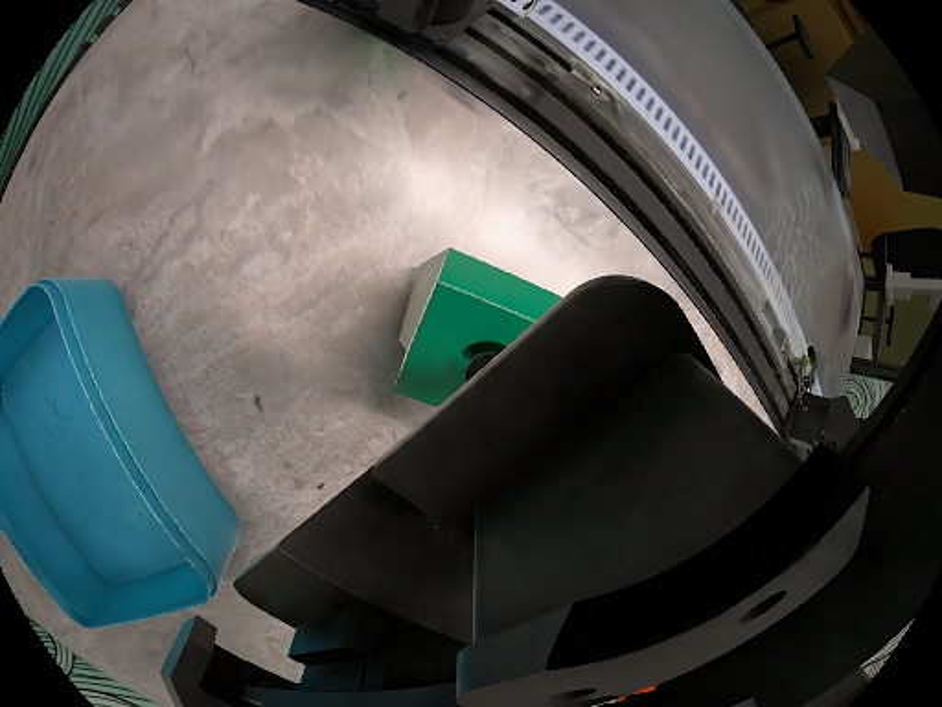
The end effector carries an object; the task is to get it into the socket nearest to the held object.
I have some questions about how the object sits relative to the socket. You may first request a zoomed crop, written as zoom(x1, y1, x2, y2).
zoom(420, 260, 610, 450)
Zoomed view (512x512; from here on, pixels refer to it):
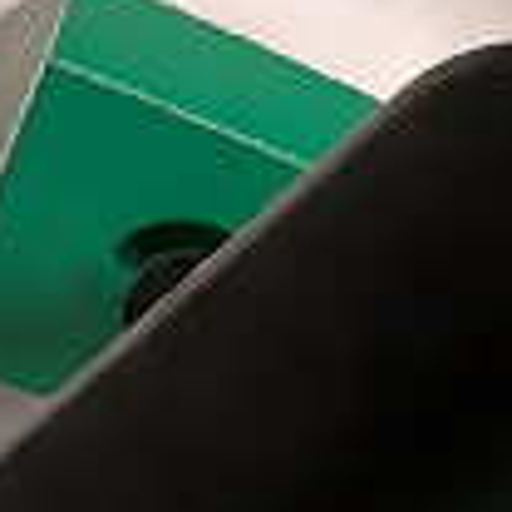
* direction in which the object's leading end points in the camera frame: [-0.01, -0.41, 0.91]
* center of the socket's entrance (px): (183, 284)
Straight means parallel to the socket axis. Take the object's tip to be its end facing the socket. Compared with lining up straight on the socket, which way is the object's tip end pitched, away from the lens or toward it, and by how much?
Away from the lens, 15°
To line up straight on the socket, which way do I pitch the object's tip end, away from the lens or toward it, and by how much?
Toward the lens, 15°
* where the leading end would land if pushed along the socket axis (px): (186, 284)
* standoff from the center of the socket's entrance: 3.4 mm
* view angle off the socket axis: 41°
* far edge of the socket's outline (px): (179, 341)
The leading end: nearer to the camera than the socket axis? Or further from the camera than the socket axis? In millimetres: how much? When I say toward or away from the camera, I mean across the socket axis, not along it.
0.0 mm
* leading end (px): (185, 302)
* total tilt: 16°
